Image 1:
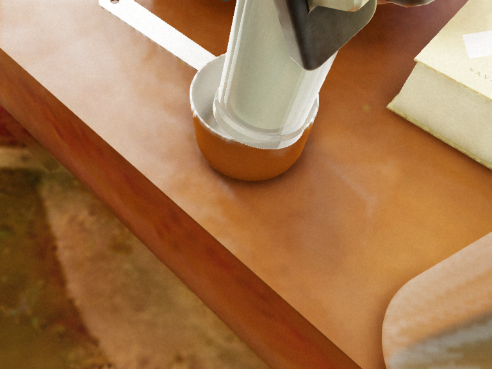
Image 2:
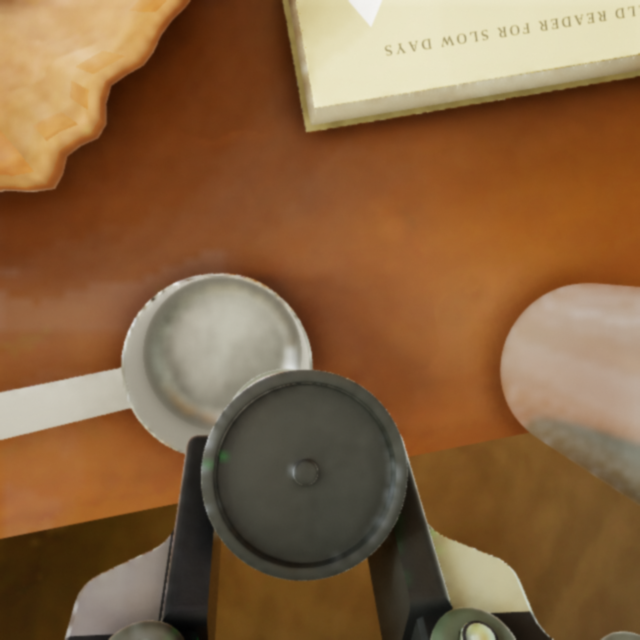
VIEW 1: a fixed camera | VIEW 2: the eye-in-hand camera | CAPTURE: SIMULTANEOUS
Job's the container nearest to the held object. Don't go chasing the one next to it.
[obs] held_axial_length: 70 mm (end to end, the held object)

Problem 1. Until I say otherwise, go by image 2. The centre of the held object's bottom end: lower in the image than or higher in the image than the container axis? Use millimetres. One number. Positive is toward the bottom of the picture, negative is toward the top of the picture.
14.9
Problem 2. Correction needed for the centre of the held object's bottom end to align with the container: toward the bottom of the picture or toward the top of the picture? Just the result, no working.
up
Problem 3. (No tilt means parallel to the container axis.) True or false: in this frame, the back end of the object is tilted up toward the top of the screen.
True
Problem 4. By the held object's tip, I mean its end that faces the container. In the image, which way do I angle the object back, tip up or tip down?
Tip up
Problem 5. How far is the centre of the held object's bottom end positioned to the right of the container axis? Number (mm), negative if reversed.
18.7
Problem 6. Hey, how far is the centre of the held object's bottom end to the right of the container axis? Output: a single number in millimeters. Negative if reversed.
18.7
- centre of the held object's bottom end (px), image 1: (259, 115)
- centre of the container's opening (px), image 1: (254, 92)
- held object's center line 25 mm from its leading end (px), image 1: (279, 52)
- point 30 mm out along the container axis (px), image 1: (261, 28)
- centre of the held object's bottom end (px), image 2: (285, 430)
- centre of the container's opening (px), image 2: (218, 368)
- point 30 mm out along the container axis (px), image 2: (208, 392)
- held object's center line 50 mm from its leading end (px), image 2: (297, 455)
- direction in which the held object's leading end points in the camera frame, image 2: [-0.10, 0.09, 0.99]
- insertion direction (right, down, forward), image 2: [-0.10, -0.11, 0.99]
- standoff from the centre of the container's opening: 12.6 mm
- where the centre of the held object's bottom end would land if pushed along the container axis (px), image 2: (283, 417)
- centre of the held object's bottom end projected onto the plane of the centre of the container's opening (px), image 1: (256, 137)
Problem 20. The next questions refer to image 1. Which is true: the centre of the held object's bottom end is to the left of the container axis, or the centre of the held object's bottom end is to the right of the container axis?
right
